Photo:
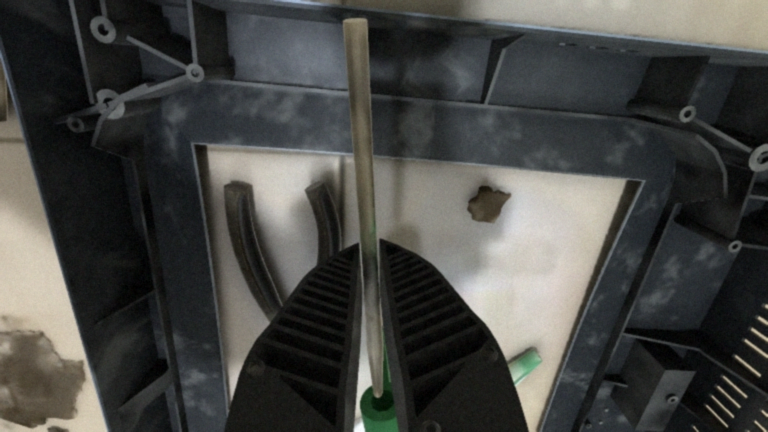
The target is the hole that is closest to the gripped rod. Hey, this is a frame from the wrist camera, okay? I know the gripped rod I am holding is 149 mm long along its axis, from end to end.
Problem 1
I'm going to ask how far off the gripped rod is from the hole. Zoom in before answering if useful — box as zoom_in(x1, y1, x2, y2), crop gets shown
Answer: zoom_in(320, 312, 440, 432)
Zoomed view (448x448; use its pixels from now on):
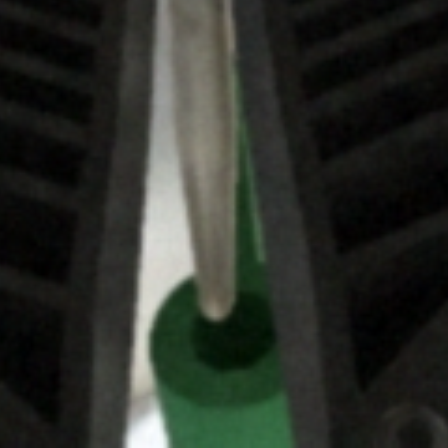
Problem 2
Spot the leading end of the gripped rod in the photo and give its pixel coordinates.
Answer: [216, 302]
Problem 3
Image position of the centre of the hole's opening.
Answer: [234, 330]
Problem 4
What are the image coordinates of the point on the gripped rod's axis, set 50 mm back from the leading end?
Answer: [200, 45]
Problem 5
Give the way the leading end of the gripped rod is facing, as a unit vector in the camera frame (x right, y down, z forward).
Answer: [0.02, 0.80, 0.60]
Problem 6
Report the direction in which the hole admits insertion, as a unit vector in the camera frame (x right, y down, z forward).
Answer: [0.12, 0.91, 0.39]
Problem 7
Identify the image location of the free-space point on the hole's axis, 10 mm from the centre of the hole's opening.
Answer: [224, 271]
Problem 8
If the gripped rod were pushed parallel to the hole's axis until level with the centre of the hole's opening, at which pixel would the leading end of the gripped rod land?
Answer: [226, 357]
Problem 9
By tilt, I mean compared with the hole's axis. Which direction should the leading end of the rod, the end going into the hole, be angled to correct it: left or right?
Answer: right
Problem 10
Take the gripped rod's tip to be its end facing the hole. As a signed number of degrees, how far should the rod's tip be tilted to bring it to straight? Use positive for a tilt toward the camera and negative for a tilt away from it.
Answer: +15°
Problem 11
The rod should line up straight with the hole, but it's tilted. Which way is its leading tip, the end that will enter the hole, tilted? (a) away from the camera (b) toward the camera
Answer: a
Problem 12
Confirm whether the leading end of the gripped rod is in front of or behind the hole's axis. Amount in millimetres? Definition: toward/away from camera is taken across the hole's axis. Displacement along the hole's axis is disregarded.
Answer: in front, 3.6 mm
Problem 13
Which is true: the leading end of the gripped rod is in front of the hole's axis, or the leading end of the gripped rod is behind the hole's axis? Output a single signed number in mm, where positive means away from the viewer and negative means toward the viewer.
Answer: -3.6
